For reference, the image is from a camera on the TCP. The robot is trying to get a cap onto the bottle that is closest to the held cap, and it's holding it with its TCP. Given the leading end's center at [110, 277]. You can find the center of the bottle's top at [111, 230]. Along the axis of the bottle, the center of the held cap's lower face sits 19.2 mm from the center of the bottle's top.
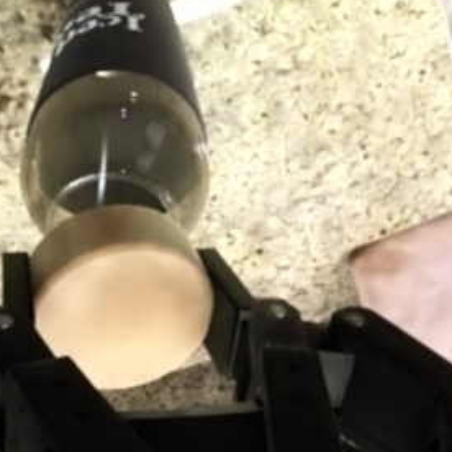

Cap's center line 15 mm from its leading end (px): [119, 311]
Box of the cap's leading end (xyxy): [23, 201, 194, 342]
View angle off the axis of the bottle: 36°
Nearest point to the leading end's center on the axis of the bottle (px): [108, 270]
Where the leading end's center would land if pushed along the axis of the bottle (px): [113, 237]
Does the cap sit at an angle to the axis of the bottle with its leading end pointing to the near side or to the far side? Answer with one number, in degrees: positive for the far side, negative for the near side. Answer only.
4
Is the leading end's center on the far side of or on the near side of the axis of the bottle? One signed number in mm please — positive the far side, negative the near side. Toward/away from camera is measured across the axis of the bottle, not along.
3
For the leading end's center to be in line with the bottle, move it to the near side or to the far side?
Near side
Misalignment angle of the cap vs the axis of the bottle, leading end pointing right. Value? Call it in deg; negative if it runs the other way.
-11
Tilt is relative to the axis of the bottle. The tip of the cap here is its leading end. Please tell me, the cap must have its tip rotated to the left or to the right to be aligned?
To the right.
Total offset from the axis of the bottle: 3 mm
